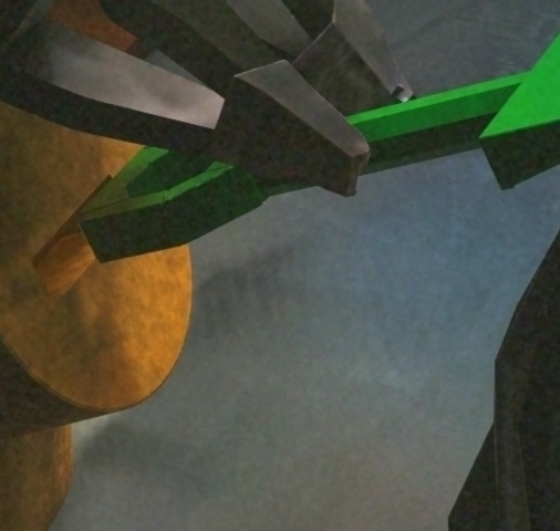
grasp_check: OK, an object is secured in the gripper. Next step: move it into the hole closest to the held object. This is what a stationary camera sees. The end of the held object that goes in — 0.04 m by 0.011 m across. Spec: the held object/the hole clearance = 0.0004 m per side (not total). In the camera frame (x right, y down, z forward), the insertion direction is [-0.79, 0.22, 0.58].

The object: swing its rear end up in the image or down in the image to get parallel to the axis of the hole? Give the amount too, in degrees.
up, 3 degrees
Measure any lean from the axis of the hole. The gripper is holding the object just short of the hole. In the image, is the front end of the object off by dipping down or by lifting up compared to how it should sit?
up
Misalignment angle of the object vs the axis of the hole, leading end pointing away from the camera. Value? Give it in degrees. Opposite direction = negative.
2
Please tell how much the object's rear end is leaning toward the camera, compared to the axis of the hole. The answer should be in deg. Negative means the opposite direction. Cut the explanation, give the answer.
2
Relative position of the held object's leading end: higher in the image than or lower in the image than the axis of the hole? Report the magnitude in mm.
higher, 5.4 mm
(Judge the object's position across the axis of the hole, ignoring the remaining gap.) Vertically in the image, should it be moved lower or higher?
Lower
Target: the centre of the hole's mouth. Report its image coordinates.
(83, 237)
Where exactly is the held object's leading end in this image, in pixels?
(119, 202)
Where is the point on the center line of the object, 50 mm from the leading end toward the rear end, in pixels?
(292, 160)
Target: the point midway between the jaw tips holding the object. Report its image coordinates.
(384, 158)
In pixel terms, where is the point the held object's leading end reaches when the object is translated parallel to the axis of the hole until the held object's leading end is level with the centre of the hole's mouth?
(78, 214)
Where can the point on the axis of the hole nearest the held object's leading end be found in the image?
(123, 225)
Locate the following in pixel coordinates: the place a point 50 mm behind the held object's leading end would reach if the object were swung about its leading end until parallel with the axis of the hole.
(293, 147)
